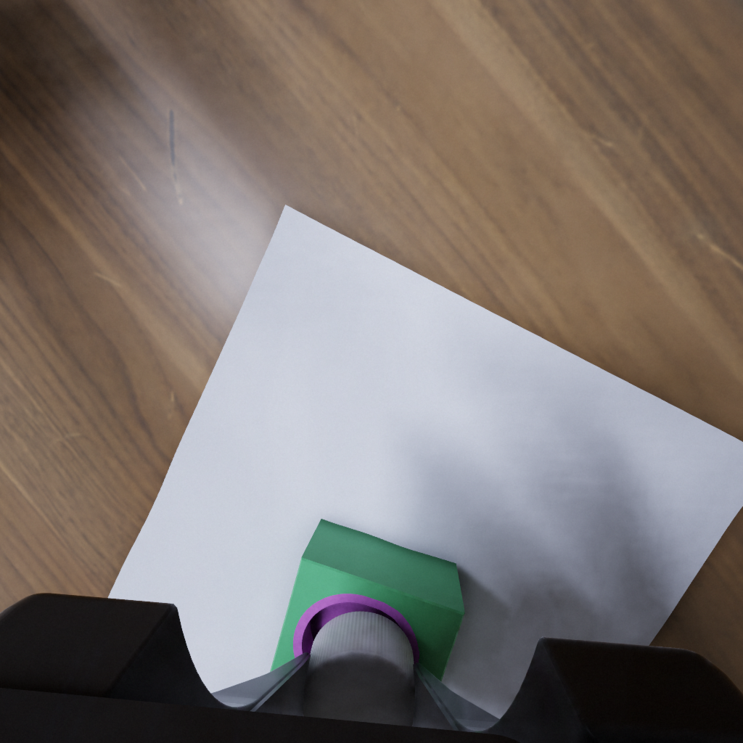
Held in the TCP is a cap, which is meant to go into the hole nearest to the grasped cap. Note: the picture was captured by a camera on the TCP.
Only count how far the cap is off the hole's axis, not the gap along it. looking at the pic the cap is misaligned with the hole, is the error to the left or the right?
to the right
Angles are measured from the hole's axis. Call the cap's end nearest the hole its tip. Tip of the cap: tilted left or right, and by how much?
Left by 5°
